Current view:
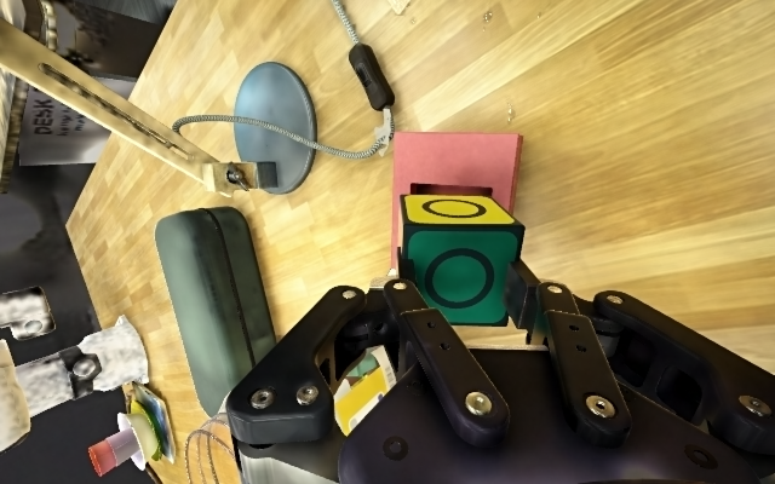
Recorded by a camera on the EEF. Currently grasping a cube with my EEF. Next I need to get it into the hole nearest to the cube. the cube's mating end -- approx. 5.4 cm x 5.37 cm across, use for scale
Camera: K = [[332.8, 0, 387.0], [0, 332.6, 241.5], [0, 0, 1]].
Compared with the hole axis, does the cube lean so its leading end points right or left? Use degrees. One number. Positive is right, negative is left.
-17
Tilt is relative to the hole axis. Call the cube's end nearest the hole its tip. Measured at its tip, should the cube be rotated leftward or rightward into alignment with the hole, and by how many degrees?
Rightward, 17°
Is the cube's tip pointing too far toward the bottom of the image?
No
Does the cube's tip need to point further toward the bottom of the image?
Yes
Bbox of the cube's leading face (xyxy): [396, 193, 491, 276]
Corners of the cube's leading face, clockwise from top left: [399, 193], [491, 195], [480, 276], [396, 274]
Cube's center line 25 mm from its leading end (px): [448, 253]
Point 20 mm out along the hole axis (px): [442, 231]
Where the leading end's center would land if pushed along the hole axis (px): [448, 226]
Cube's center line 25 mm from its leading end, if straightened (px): [434, 248]
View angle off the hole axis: 15°
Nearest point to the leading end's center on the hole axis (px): [440, 235]
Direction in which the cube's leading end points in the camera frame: [0.01, -0.37, 0.93]
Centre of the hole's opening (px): [447, 224]
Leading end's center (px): [441, 236]
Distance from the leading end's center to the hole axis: 1.4 mm
